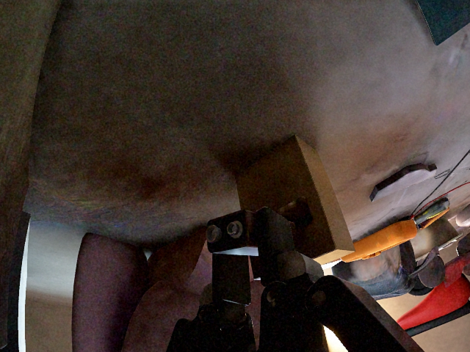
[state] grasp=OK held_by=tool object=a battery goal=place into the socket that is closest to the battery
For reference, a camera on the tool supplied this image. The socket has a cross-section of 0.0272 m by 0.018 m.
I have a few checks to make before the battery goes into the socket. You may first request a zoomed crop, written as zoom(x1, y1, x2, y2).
zoom(180, 172, 360, 352)
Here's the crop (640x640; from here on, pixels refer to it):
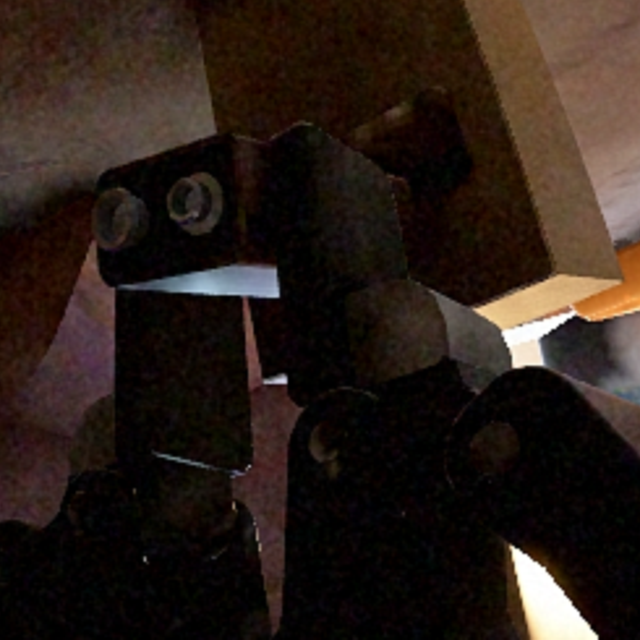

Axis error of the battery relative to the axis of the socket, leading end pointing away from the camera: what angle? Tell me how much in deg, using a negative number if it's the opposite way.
4

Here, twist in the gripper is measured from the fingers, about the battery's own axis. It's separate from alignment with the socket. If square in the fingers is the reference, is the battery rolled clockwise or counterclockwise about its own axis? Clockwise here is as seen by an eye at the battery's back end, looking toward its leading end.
Clockwise

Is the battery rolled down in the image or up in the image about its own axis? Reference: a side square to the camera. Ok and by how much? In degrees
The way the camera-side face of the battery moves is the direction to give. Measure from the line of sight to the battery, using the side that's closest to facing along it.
Up, 17 deg

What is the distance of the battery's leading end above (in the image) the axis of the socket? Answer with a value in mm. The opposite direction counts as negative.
-14

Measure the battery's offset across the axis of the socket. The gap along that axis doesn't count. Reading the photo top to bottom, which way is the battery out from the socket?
Toward the bottom

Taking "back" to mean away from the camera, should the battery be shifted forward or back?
forward

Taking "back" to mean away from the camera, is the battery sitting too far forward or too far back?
too far back

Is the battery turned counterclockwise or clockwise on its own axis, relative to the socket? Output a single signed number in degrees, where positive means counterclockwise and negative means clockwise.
-9
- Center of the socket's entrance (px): [393, 162]
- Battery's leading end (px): [350, 240]
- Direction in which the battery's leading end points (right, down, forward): [0.67, 0.28, 0.69]
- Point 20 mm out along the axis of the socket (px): [321, 140]
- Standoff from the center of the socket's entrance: 2 mm
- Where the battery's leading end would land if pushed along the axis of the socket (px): [357, 241]
